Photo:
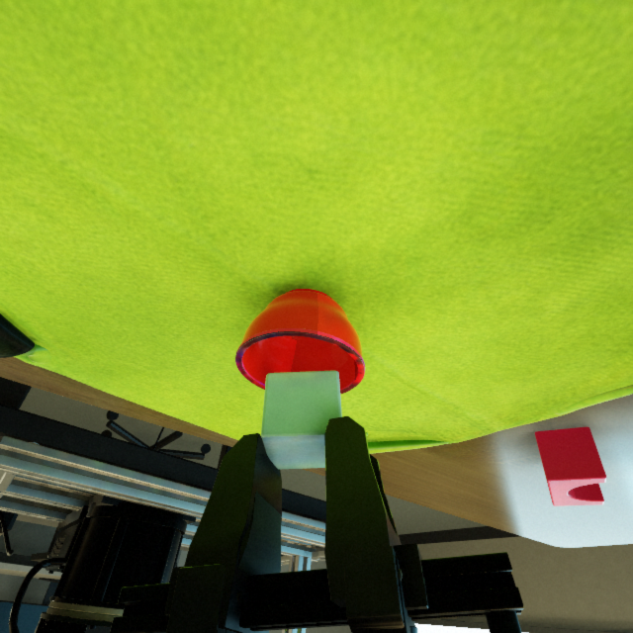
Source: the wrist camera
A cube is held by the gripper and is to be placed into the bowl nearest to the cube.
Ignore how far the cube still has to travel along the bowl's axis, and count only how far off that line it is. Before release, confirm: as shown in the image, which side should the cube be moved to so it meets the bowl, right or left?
Left
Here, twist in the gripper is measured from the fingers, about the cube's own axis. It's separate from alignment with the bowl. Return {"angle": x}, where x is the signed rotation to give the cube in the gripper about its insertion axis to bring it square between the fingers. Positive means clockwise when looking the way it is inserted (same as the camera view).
{"angle": -13.7}
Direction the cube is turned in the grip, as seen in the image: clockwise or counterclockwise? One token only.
clockwise
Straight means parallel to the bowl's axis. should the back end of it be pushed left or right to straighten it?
left
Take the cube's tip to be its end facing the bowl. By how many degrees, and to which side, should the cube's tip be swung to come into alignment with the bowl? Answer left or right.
5.1 degrees, right
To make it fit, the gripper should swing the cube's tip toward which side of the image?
Right
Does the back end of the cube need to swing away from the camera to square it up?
Yes
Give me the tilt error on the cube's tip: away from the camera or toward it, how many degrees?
Away from the camera, 7.0°
